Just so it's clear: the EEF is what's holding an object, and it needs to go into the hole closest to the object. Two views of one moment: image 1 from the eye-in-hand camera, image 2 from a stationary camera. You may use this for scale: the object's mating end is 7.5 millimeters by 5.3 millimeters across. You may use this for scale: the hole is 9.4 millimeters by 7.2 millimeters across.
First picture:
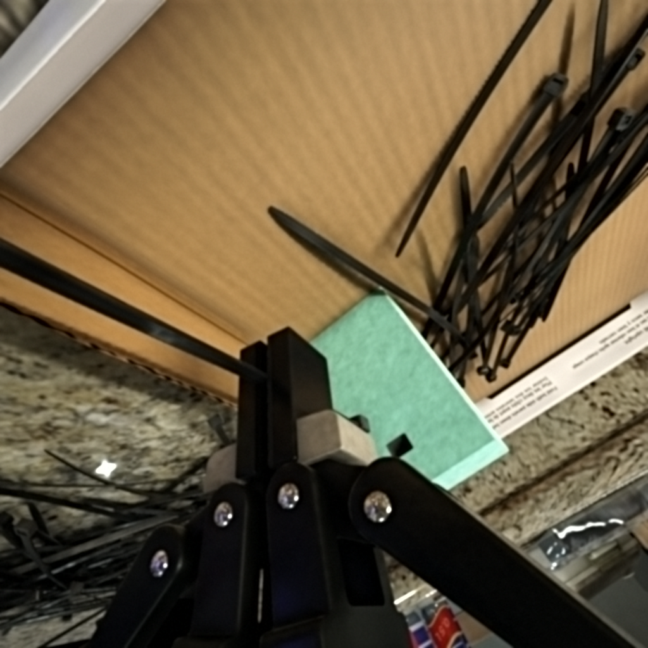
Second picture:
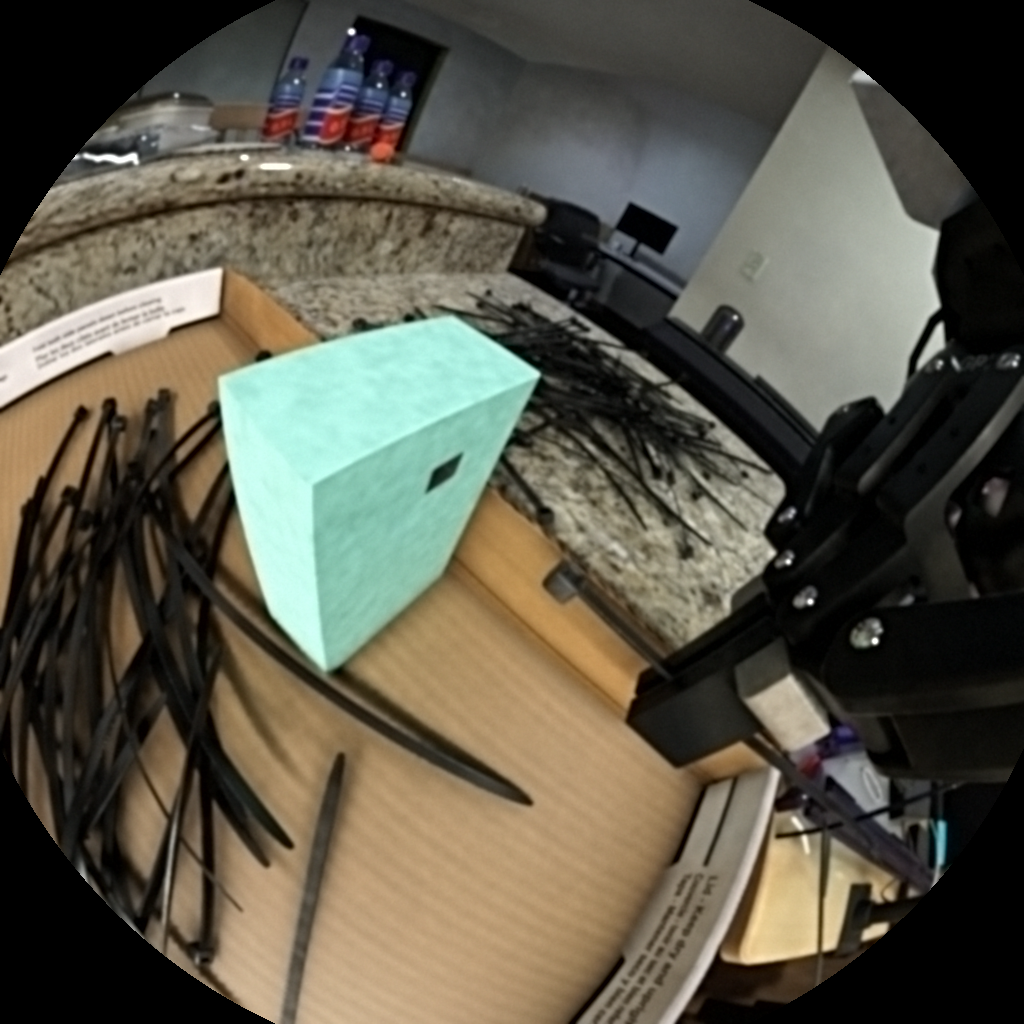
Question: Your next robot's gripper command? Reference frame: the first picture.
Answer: Tilt the object's tail end 3 deg down in the image and 3 deg towards the camera, pivoting on its leading end. Twist it 16 deg counterclockwise, as seen from its tail end. Shift the object 3 mm towards the camera. Then push it straight in.

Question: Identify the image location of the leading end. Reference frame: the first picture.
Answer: [362, 428]

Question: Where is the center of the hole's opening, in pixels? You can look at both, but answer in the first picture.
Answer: [399, 446]

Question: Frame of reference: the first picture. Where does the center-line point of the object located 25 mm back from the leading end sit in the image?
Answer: [326, 409]

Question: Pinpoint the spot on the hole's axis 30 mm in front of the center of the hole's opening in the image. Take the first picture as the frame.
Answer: [369, 433]

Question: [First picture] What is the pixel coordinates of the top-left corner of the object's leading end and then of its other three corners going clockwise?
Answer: [352, 425], [369, 419], [372, 432], [354, 438]

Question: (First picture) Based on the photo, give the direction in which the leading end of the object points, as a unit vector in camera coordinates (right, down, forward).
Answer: [0.53, 0.44, 0.72]

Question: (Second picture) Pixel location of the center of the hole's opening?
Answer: [444, 472]

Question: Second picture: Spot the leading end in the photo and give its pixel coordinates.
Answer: [551, 569]

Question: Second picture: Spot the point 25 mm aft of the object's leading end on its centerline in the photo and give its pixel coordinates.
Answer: [636, 647]

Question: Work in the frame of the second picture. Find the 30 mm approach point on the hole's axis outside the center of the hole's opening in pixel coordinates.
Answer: [556, 566]

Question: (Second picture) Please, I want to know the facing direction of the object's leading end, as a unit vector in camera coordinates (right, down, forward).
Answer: [-0.73, -0.67, 0.11]

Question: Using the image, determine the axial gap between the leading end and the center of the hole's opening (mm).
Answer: 30

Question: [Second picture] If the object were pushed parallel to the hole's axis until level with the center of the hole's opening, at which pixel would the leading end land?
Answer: [445, 479]

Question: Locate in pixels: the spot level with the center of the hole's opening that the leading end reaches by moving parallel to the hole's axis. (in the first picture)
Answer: [392, 442]

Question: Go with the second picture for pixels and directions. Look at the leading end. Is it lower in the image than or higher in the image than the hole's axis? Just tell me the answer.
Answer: Lower

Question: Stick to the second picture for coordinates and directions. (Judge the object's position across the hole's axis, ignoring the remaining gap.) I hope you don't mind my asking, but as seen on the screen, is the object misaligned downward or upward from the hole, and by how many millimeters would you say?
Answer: Downward, 1 mm
